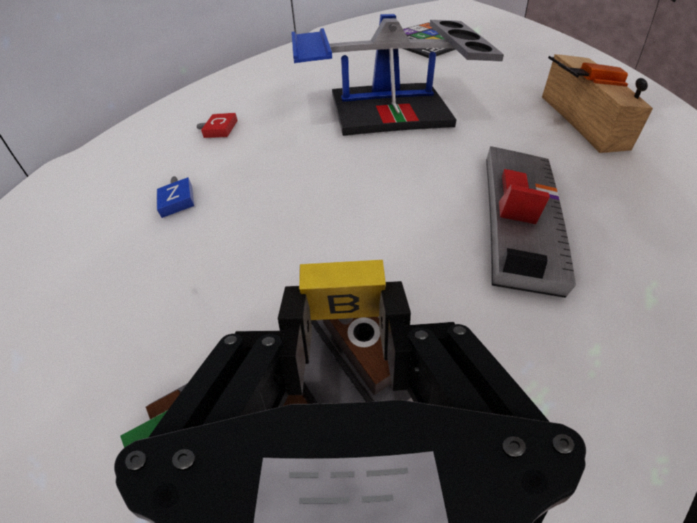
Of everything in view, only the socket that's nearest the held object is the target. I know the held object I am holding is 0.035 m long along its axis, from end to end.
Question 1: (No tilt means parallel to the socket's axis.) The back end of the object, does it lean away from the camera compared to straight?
No

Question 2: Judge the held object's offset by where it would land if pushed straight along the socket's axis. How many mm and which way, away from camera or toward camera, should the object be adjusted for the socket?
1.1 mm away from the camera.

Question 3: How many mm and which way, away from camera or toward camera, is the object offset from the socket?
1.1 mm toward the camera.

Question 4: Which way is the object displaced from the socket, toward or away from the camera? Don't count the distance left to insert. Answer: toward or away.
toward

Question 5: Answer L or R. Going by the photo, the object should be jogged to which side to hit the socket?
R
